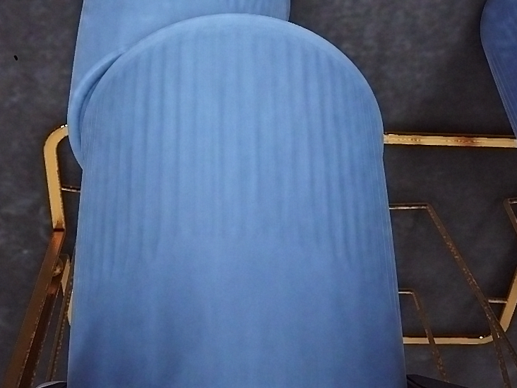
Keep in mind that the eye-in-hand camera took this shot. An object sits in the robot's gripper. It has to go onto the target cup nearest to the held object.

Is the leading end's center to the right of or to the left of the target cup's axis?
right
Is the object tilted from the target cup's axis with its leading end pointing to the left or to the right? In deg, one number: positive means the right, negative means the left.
-1
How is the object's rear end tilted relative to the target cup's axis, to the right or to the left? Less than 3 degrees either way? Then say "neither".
neither
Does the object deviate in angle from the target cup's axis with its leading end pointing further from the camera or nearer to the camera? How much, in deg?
1 degree nearer
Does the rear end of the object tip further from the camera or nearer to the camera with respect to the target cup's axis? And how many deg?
1 degree further
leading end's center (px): [233, 151]
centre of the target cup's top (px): [166, 134]
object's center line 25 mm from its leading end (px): [234, 204]
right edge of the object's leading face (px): [379, 161]
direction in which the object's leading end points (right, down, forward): [-0.04, -0.50, 0.86]
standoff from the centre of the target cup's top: 4.8 mm
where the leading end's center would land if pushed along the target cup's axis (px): [233, 142]
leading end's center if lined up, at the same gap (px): [165, 142]
